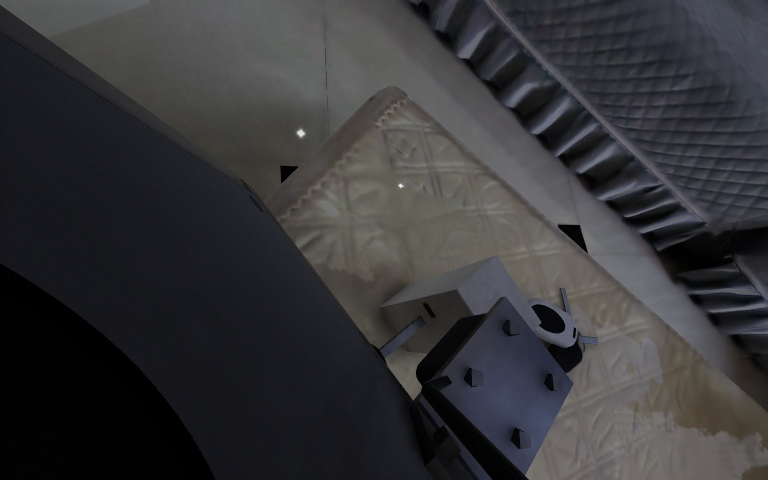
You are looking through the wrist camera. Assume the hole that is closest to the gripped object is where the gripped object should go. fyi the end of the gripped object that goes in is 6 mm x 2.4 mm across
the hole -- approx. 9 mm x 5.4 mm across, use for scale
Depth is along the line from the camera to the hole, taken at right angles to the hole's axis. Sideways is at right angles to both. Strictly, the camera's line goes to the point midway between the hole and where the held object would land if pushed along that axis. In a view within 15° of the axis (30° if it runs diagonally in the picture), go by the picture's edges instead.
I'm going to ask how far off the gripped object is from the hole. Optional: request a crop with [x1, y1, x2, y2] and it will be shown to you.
[360, 280, 460, 380]
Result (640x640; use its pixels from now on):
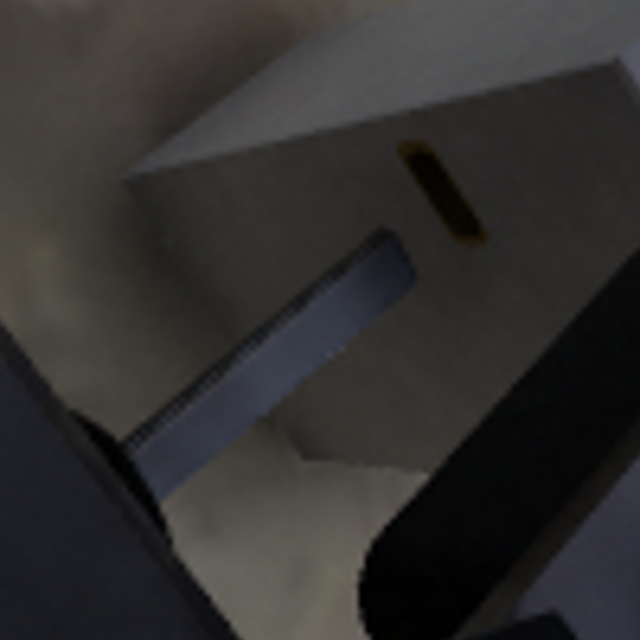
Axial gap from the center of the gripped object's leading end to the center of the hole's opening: 5 mm
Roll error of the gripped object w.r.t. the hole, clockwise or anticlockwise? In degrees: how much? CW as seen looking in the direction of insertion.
Hard to tell from this view: probably between 27° clockwise and 15° anticlockwise. A closer look or another angle would help.
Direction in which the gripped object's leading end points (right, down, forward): [0.77, -0.51, 0.38]
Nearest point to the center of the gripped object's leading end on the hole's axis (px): [403, 226]
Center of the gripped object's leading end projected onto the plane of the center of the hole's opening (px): [441, 218]
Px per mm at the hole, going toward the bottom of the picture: 11.8
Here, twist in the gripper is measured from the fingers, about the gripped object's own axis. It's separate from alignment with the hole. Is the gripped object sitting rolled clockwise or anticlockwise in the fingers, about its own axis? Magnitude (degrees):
Unclear from this view: probably between 49° clockwise and 7° clockwise. A closer look or another angle would help.
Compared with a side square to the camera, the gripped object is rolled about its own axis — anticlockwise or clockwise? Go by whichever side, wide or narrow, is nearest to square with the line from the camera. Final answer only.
Clockwise
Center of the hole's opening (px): [442, 193]
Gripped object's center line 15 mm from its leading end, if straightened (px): [278, 356]
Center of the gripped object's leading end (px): [402, 251]
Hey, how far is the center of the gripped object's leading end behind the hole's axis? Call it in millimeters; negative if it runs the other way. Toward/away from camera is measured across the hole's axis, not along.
3
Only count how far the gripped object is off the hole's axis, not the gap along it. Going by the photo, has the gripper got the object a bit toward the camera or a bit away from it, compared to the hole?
A bit away from the camera, 3 mm.
